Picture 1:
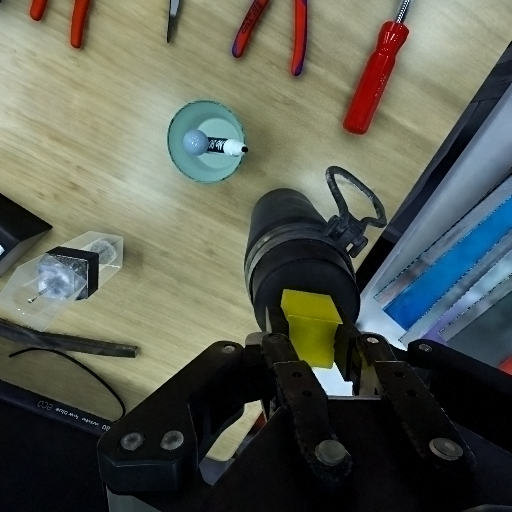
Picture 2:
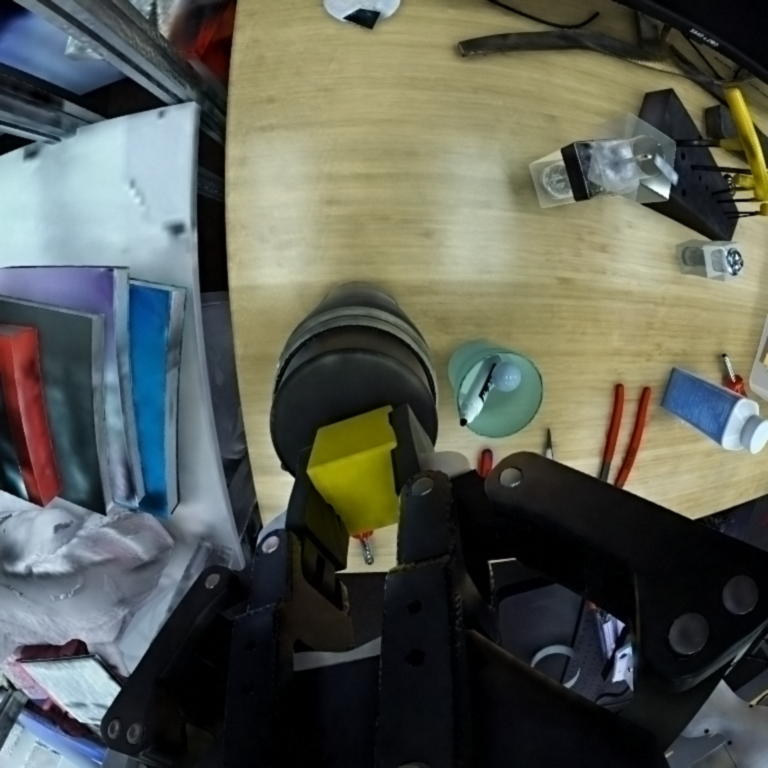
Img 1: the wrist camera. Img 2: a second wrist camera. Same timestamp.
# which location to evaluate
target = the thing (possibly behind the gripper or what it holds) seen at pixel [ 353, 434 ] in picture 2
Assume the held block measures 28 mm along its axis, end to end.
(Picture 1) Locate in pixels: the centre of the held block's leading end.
[302, 312]
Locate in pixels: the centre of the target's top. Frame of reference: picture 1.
[307, 309]
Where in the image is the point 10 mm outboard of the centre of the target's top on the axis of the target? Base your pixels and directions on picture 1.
[310, 318]
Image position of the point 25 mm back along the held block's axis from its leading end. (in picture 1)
[309, 339]
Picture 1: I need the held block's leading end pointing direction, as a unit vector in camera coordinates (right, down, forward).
[0.02, -0.34, 0.94]
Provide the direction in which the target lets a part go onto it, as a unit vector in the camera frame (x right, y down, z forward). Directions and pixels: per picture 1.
[0.01, -0.33, 0.94]
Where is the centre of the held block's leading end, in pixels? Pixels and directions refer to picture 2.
[367, 448]
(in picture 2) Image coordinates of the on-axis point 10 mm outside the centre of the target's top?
[352, 447]
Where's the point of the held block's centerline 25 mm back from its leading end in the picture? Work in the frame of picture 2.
[368, 488]
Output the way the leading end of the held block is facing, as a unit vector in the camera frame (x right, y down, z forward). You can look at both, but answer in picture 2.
[-0.05, -0.32, 0.95]
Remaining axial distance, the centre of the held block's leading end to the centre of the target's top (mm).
10 mm
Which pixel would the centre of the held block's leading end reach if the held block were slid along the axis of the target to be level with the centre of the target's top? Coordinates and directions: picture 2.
[367, 436]
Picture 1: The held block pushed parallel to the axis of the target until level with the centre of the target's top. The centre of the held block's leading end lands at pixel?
[300, 304]
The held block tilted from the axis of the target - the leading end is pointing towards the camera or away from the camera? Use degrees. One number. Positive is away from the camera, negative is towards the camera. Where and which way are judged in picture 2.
0.3
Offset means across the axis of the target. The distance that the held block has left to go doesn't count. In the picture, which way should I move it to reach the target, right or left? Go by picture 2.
left
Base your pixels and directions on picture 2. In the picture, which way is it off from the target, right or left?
right
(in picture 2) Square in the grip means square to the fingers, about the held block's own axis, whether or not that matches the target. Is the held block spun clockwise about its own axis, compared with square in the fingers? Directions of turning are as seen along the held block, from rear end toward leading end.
Yes
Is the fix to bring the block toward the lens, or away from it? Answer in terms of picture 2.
Toward the lens, 1 mm.
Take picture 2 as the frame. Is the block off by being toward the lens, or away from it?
Away from the lens, 1 mm.
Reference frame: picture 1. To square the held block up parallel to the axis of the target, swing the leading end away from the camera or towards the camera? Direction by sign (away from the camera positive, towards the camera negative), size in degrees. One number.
0.2
